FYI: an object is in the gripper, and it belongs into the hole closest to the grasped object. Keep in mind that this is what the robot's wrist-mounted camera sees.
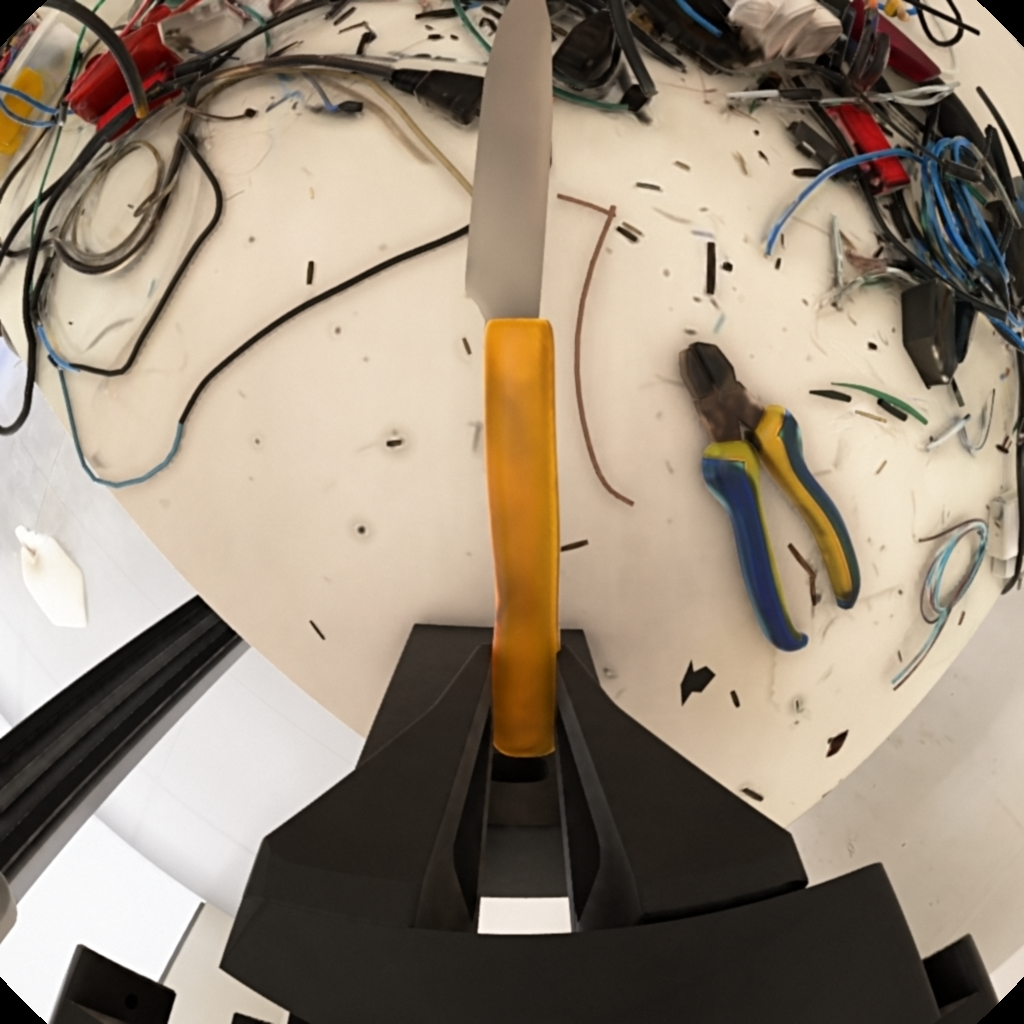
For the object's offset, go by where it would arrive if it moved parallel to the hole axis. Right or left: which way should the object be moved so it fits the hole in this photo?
left
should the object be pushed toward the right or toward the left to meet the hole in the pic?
toward the left
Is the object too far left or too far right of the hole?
right
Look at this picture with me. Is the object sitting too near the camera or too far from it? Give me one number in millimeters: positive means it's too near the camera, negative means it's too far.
+1.9 mm
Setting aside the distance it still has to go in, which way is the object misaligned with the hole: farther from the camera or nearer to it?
Nearer
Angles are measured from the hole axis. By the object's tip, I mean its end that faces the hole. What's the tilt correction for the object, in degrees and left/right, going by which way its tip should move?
3.0° left
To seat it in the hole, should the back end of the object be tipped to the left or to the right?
right
